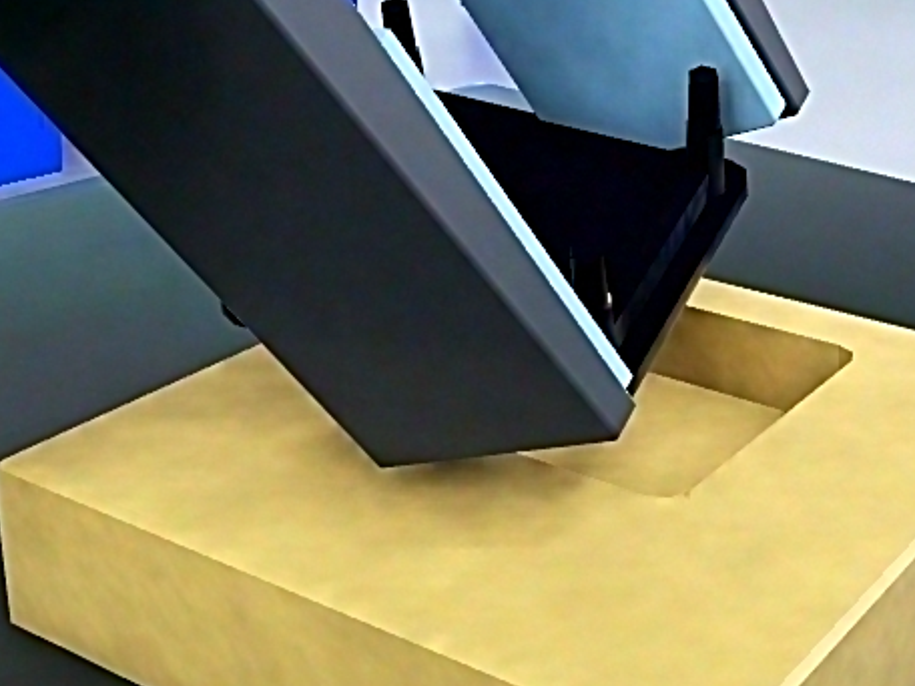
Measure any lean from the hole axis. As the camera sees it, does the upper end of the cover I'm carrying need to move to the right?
Yes
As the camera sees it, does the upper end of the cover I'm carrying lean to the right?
No
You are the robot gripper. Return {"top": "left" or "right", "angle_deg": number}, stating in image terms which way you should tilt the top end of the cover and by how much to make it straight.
{"top": "right", "angle_deg": 4}
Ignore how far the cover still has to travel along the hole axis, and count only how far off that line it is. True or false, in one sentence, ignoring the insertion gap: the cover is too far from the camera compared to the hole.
False, it is not too far from the camera.
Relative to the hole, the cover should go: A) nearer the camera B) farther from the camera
B
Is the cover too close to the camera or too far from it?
Too close
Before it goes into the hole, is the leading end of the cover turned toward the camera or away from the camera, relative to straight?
away
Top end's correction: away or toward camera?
away
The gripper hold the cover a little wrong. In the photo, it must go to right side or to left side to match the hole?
Right side
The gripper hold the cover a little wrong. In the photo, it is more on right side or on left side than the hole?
Left side
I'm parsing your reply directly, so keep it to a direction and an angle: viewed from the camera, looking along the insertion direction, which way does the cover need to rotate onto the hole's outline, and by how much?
clockwise 9°
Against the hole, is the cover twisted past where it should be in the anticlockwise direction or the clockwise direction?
anticlockwise
